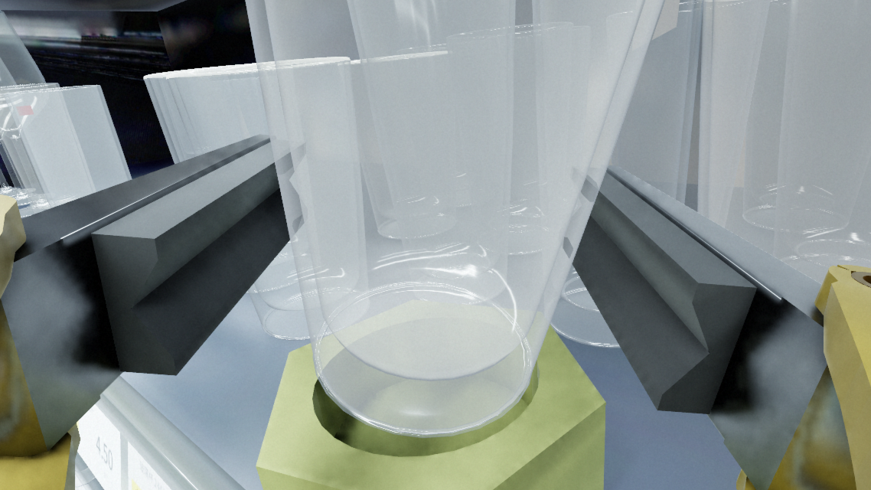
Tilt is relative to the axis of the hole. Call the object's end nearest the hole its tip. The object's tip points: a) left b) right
a
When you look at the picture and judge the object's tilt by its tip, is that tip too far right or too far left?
The tip is too far left.
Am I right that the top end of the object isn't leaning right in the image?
No
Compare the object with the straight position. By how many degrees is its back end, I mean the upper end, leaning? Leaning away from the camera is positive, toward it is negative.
-12.5°
